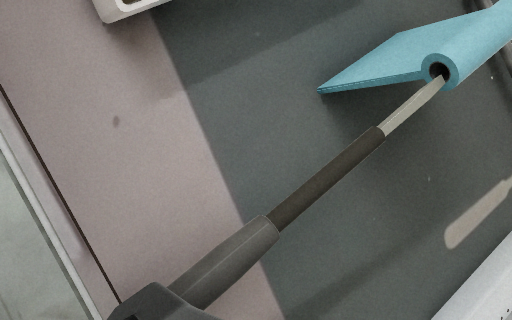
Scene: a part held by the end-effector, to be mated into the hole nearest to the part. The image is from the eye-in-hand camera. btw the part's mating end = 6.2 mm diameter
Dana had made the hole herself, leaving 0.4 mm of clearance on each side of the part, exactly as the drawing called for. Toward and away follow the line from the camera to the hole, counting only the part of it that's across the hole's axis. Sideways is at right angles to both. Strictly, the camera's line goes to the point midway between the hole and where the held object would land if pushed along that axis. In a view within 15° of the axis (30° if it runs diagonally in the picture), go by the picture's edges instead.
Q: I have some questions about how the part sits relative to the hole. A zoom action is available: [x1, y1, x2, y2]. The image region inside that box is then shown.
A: [360, 40, 480, 160]
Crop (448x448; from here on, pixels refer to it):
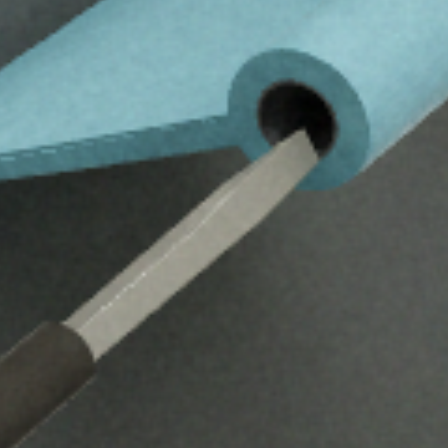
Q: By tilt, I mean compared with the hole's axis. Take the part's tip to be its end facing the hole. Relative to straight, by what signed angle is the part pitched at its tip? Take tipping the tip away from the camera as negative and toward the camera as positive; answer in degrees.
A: +15.2°
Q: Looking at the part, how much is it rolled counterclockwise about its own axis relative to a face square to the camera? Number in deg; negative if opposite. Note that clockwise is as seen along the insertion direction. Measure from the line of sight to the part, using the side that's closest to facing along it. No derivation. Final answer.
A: -26.2
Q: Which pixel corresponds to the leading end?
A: [310, 144]
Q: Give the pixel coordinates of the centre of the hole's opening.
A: [296, 121]
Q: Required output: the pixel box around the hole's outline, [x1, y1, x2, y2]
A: [259, 83, 334, 158]
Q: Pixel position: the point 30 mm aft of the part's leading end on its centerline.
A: [58, 359]
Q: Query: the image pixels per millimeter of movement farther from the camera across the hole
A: 9.5
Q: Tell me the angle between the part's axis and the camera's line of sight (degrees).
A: 56.7°
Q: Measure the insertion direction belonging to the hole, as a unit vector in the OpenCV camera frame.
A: [0.73, -0.53, 0.44]
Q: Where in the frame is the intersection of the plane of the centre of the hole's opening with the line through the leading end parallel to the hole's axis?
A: [315, 140]
